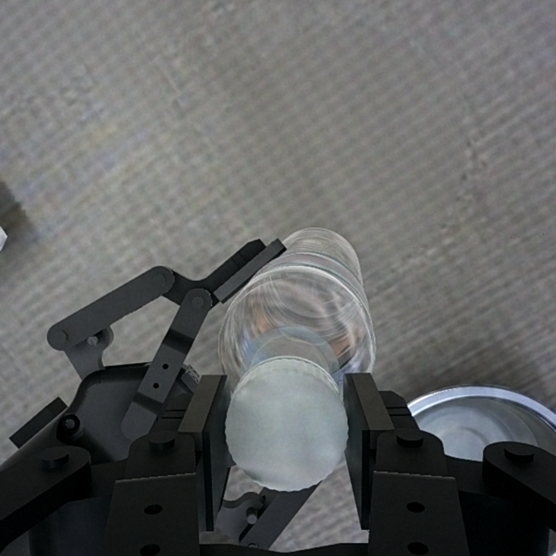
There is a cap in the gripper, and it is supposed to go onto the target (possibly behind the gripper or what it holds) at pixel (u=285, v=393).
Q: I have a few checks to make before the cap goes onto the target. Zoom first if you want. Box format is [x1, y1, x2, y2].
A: [160, 310, 340, 490]
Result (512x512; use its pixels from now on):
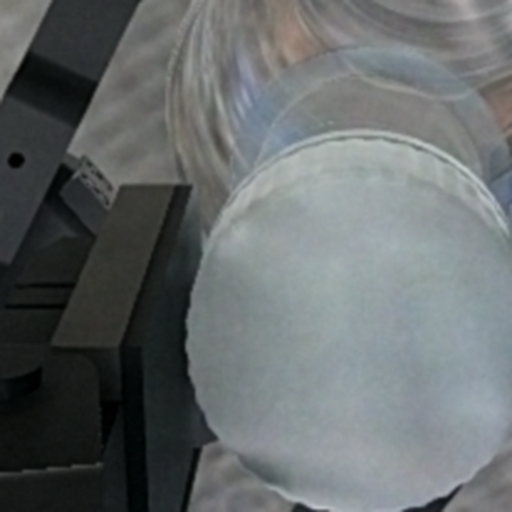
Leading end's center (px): (361, 293)
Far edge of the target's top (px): (332, 349)
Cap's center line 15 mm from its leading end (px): (358, 340)
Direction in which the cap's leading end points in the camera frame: [0.03, -0.04, 1.00]
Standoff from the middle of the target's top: 14 mm
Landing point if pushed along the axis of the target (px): (373, 236)

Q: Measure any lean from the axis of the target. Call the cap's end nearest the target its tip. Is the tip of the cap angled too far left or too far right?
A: Too far left

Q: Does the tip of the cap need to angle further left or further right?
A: Further right

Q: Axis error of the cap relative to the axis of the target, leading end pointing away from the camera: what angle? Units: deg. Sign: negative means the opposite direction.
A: 9

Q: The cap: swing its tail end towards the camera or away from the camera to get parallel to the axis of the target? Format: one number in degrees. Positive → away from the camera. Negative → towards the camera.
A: 9
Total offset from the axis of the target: 2 mm
